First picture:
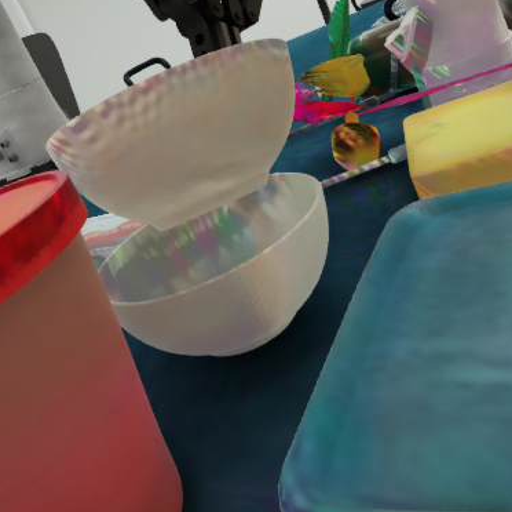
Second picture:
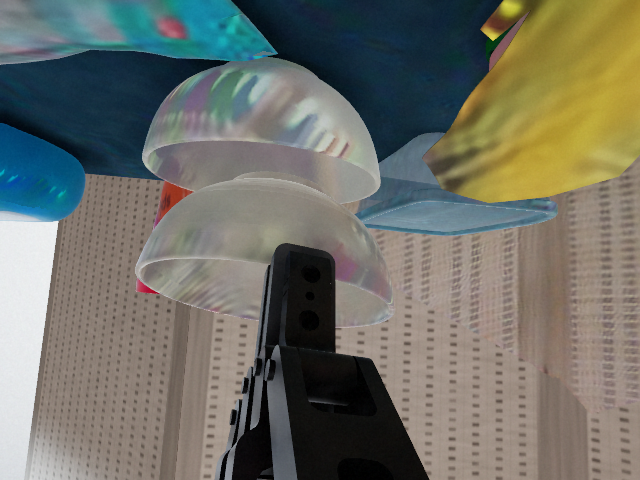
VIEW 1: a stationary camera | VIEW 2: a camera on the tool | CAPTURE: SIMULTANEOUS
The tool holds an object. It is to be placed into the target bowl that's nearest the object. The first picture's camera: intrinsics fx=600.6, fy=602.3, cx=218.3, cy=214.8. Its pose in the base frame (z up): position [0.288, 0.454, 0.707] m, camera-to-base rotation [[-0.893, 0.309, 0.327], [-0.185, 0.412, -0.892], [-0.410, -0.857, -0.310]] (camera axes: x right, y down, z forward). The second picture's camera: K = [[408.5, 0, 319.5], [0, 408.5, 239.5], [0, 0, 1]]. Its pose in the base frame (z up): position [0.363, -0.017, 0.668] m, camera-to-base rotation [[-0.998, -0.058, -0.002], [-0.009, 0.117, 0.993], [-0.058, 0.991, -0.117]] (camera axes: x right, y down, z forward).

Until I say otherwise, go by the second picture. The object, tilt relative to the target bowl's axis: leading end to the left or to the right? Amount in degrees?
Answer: right, 7 deg
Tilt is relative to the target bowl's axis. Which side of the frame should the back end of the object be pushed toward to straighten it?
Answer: Right
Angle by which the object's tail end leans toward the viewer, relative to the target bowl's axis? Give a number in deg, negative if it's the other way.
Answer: +15
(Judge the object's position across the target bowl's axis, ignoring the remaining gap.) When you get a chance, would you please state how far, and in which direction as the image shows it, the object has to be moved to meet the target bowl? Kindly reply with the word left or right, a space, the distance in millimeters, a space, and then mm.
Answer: left 10.6 mm
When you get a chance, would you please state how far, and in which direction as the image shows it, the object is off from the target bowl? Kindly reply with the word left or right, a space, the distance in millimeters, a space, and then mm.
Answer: right 10.6 mm
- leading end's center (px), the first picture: (214, 208)
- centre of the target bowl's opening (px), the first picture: (202, 231)
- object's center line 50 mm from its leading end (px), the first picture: (169, 112)
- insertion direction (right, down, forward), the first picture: [0.41, 0.86, 0.31]
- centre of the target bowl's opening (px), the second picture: (265, 180)
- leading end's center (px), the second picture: (284, 198)
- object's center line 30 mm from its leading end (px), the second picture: (274, 250)
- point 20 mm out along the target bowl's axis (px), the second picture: (262, 217)
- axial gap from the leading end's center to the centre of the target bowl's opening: 9.4 mm
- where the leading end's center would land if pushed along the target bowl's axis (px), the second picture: (285, 181)
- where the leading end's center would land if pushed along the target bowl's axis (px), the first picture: (222, 225)
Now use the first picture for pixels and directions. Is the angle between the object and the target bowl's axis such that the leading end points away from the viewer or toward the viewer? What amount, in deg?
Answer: toward, 16 deg
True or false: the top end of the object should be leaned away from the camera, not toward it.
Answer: False
